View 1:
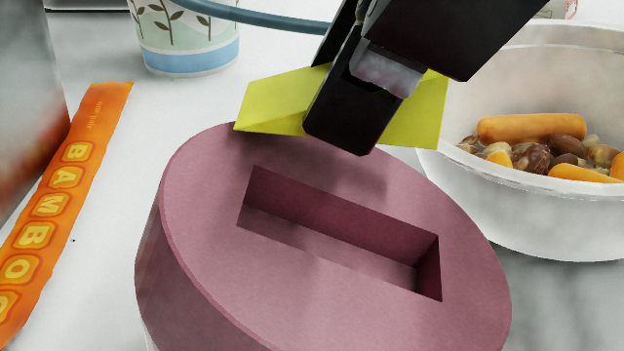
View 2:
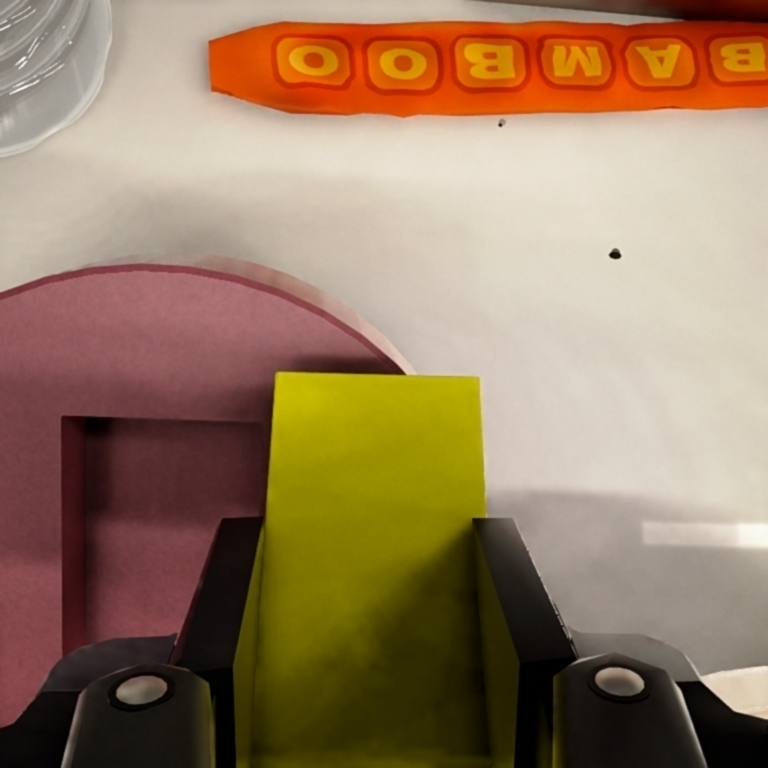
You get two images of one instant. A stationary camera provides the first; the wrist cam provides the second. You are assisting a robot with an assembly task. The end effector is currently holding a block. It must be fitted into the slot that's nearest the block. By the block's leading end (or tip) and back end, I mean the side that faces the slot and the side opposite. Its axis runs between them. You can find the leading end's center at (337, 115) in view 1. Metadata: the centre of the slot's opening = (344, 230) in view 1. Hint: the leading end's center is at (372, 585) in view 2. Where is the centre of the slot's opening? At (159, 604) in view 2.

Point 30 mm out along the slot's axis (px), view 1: (387, 150)
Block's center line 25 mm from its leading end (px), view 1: (344, 41)
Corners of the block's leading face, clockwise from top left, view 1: (248, 83), (433, 101), (437, 150), (232, 130)
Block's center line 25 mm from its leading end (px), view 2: (382, 610)
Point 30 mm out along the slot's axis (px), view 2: (118, 707)
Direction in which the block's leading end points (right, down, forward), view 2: [-0.06, 0.11, 0.99]
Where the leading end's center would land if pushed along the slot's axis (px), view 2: (366, 541)
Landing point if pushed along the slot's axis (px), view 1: (317, 156)

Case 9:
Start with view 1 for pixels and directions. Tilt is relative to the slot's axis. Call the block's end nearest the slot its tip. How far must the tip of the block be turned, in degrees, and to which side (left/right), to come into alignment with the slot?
17 degrees, left

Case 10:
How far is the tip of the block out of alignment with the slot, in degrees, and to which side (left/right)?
17 degrees, right

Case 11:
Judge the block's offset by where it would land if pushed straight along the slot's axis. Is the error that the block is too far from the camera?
Yes

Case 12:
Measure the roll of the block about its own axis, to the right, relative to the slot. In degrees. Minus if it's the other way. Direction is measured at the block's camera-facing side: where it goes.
1

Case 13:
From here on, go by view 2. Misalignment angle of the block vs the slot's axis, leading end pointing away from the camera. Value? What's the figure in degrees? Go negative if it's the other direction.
18

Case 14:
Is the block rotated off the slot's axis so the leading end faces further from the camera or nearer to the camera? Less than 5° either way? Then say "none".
Further
